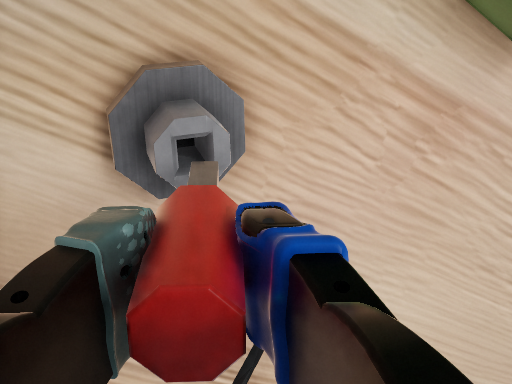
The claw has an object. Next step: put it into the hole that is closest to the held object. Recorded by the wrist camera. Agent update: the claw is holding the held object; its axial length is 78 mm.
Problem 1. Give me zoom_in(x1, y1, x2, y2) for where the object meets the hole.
zoom_in(160, 100, 280, 220)
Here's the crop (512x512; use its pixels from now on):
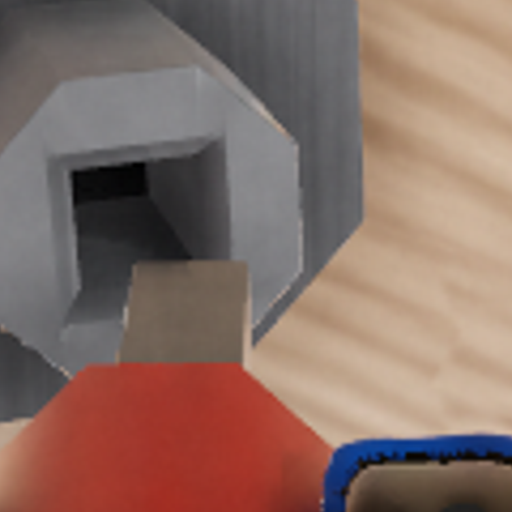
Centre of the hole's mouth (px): (142, 230)
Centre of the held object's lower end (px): (194, 305)
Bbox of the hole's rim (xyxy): [53, 141, 227, 319]
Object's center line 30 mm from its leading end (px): (173, 489)
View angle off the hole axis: 23 degrees
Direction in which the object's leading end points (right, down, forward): [-0.04, -0.38, 0.93]
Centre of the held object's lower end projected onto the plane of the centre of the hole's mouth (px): (145, 232)
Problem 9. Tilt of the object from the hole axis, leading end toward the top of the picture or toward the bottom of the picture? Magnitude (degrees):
Down, 2 degrees
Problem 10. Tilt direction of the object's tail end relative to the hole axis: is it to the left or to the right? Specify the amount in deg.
Left, 16 degrees
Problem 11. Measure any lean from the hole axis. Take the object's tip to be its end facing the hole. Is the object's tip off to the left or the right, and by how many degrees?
The right, 16°
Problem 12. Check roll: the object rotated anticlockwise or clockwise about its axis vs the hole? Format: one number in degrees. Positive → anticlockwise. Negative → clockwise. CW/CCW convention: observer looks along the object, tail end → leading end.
-2
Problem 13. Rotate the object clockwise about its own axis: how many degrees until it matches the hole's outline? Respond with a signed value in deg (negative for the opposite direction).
-2
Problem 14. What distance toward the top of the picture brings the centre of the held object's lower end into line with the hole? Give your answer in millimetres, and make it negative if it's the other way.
0.1
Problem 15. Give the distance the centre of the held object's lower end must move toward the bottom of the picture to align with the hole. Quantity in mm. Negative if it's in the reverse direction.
-0.1
